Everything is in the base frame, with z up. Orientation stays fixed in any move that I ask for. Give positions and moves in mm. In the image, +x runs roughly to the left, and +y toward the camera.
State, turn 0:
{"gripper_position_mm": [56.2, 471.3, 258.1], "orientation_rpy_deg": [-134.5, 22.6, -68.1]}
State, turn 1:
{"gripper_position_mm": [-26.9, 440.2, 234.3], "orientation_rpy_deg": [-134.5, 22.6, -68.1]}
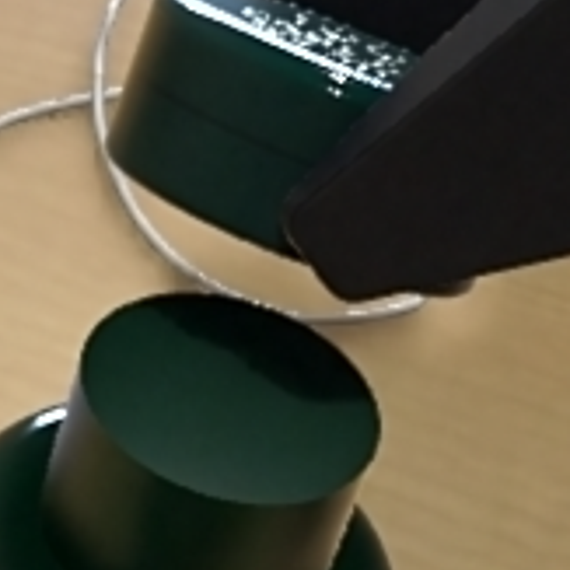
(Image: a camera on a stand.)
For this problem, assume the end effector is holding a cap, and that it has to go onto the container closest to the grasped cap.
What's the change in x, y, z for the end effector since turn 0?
[-83.1, -31.1, -23.8]
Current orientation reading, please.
[-134.5, 22.6, -68.1]
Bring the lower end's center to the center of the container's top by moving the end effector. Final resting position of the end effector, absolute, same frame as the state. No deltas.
[-27.2, 452.3, 220.4]
